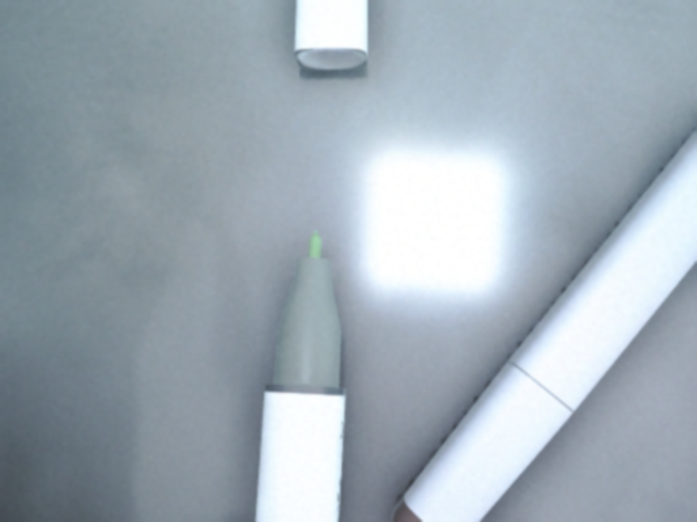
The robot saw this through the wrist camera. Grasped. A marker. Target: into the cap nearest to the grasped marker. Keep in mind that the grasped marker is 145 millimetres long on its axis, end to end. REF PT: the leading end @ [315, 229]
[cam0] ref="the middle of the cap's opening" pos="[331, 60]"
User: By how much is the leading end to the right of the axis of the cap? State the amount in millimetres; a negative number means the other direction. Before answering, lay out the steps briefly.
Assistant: Leading end at [315, 229], cap at [331, 60]
Gap along the axis ≈ 34.7 mm
Pushed straight in, it lands at [318, 49]
Its miss has a component of 12.9 px to the left
Scale that way ≈ 5.09 px/mm
Offset = 12.9 / 5.09 = 2.5 mm
=> -2.5
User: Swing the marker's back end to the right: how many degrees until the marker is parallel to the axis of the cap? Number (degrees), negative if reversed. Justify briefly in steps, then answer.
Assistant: Leading end at [315, 229]
30 mm back along its center line: [306, 388]
If it were straight, that would be at [313, 388]
The difference has a component of 6.9 px to the left
At about 5.39 px/mm, that's 6.9 / 5.39 = 1.3 mm
Its back end leans asin(1.3 / 30) = 2° that way, so its leading end points to the right
=> 2
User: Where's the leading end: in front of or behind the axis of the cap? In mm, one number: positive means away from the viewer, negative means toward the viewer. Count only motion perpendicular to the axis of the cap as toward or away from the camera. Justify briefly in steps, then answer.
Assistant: Leading end at [315, 229], cap at [331, 60]
Gap along the axis ≈ 34.7 mm
Pushed straight in, it lands at [318, 49]
Its miss has a component of 10.1 px toward the viewer
Scale that way ≈ 1.6 px/mm
Offset = 10.1 / 1.6 = 6.3 mm
=> -6.3
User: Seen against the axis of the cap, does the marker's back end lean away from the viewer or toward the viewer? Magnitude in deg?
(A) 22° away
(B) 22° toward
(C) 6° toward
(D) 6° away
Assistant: C
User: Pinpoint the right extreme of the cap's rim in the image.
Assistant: [363, 60]
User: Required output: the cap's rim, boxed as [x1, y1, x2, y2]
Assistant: [300, 50, 362, 69]
